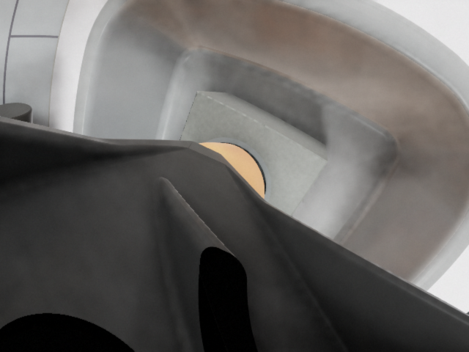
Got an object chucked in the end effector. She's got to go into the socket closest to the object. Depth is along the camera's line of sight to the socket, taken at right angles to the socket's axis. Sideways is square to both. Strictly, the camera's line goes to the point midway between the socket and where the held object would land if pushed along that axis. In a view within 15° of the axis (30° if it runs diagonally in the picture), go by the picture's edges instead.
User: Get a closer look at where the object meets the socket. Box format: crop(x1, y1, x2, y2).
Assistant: crop(110, 60, 290, 240)
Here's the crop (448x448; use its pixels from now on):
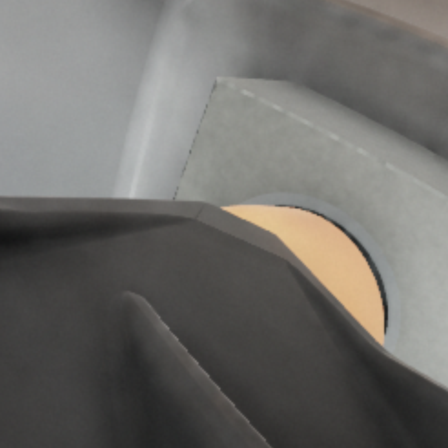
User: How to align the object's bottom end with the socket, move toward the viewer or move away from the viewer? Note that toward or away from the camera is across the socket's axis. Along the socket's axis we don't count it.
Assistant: Away
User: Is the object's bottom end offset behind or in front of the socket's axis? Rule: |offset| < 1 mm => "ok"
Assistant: In front
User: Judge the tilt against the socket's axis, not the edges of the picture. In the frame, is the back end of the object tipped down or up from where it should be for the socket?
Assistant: up
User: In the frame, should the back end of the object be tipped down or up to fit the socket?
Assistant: down
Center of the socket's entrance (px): [290, 304]
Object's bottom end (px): [280, 318]
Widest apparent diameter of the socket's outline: 198 px
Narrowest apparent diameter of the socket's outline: 168 px
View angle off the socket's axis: 31 degrees
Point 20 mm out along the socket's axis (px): [241, 345]
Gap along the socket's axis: 12.6 mm
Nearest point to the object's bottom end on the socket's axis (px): [261, 328]
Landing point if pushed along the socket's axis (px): [308, 294]
